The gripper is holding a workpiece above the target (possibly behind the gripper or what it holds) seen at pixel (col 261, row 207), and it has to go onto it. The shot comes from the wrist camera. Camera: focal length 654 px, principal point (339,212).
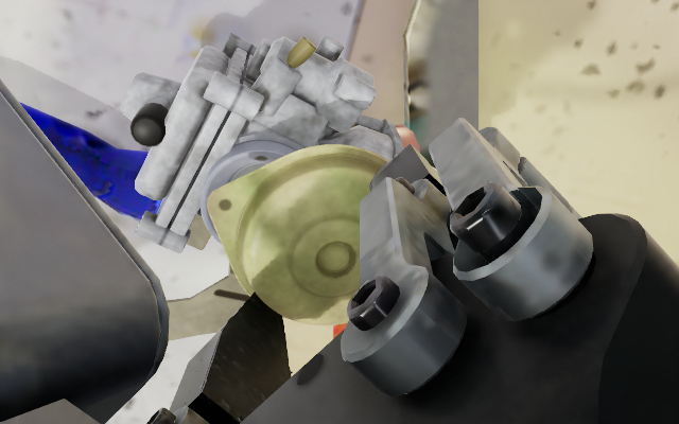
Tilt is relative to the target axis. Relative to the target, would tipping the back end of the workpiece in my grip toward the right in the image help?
No
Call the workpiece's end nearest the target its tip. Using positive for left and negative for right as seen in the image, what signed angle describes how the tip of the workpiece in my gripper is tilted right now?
7°
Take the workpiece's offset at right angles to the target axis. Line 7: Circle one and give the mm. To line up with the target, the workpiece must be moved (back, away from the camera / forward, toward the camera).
Forward, toward the camera, 2 mm
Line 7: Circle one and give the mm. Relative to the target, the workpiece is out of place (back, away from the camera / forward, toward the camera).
Back, away from the camera, 2 mm
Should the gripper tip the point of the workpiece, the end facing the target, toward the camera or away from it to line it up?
Toward the camera
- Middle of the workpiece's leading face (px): (328,238)
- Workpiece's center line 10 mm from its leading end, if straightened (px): (329,257)
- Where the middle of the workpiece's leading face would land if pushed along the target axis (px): (325,214)
